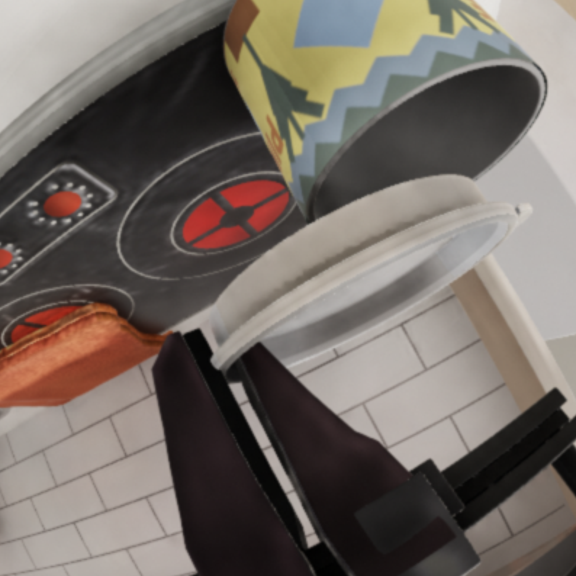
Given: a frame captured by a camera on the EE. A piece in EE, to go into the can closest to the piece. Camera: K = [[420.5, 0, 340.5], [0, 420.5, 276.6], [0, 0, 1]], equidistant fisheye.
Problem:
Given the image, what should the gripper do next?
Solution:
Shift the piece 27 mm right and 10 mm away from the camera. Then guide it straight in.
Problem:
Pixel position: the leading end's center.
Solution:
(348, 265)
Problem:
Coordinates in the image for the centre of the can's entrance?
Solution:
(434, 161)
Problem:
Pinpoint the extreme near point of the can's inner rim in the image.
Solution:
(419, 92)
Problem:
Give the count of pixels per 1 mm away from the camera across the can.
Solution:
1.7
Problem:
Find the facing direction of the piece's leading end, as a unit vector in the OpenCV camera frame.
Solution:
[-0.46, -0.86, 0.24]
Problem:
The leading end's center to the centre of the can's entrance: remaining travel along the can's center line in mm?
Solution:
13 mm
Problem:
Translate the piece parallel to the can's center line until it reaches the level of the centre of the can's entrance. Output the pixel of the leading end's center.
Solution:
(318, 210)
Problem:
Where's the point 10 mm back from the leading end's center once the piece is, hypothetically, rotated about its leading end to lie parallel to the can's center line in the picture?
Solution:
(372, 310)
